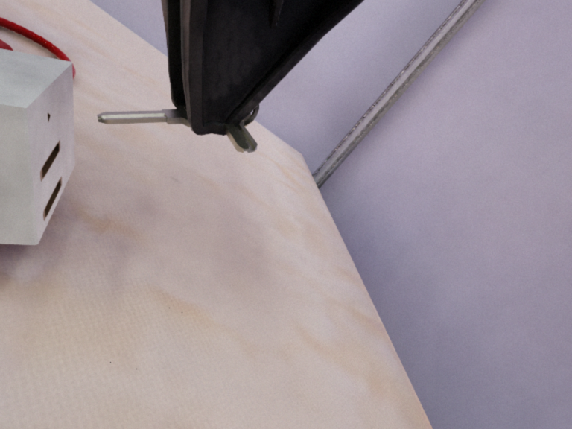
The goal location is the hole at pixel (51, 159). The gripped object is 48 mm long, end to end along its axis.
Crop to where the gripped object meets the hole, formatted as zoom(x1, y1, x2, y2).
zoom(0, 0, 320, 320)
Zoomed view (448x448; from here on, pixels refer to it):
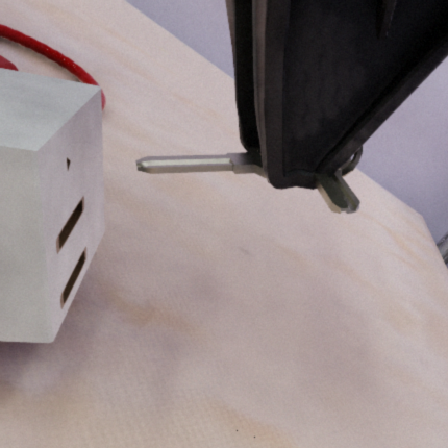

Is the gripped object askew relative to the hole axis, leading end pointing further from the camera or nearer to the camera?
nearer

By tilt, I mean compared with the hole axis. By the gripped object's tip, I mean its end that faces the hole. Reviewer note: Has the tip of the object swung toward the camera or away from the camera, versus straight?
The tip has swung 8° toward the camera.

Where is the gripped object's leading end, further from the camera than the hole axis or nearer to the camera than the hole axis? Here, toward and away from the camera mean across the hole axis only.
further

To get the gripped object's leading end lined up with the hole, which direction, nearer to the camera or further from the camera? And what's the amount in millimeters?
3.2 mm nearer
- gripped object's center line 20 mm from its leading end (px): [238, 163]
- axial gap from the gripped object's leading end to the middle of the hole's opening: 10.2 mm
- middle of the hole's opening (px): [71, 222]
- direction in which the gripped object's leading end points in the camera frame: [-0.89, 0.14, -0.44]
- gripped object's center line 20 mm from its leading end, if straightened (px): [240, 181]
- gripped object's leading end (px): [136, 166]

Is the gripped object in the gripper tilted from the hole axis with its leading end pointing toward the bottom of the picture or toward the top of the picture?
down

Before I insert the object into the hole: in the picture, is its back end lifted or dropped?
Lifted

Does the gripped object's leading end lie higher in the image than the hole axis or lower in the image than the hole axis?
higher

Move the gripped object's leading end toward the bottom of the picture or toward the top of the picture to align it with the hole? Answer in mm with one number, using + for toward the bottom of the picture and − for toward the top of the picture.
12.5
